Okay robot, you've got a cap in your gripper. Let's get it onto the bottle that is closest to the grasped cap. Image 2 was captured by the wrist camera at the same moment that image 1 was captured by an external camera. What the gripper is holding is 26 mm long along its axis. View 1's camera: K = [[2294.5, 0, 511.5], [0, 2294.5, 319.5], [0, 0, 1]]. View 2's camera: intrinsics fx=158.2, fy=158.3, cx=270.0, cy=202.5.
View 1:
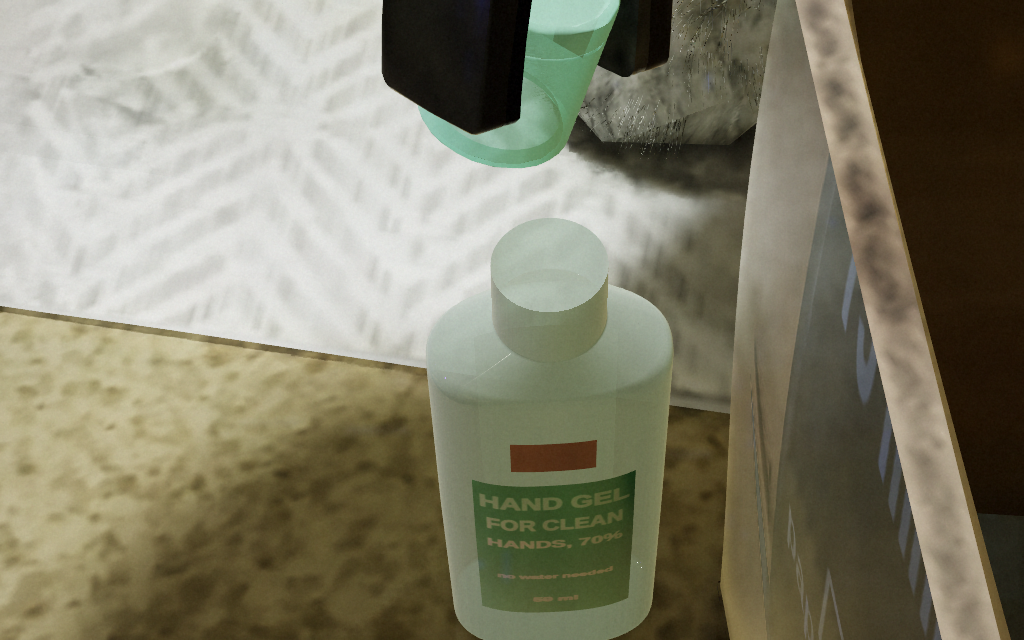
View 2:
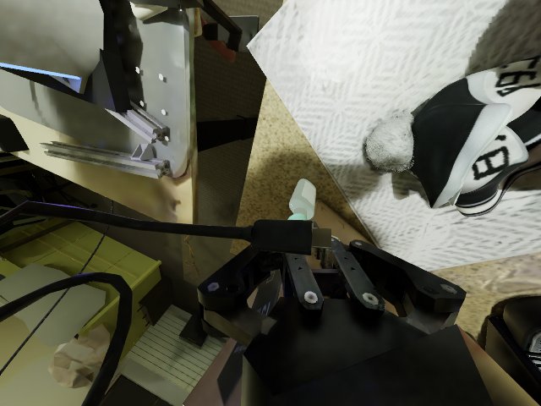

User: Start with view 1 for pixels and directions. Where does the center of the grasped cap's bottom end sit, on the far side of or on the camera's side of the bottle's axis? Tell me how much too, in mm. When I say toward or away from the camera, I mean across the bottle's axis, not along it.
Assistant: far side, 9.5 mm

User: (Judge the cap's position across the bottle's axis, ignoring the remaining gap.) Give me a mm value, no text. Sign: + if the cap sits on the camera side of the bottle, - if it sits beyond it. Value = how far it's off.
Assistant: -9.5

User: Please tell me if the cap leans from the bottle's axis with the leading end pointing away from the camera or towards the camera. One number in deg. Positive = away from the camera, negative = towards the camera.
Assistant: -7

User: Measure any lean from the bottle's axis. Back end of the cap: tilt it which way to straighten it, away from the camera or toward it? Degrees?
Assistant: Toward the camera, 7°

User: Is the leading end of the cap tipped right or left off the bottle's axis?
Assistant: left
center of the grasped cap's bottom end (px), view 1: [493, 114]
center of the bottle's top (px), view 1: [549, 264]
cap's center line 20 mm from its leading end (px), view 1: [530, 8]
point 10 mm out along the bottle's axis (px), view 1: [548, 222]
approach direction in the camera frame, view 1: [0.02, 0.58, 0.81]
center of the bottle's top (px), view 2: [299, 218]
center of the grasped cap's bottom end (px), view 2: [297, 221]
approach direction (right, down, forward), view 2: [0.29, -0.48, 0.83]
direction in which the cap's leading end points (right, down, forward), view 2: [0.00, -0.57, 0.82]
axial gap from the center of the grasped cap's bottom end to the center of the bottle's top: 23.2 mm
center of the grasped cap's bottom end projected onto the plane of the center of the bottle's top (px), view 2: [299, 210]
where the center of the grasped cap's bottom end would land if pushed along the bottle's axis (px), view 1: [498, 215]

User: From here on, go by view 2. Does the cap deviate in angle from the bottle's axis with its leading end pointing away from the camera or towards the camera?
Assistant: towards

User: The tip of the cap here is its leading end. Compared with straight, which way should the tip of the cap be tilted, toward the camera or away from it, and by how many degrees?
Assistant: Away from the camera, 3°
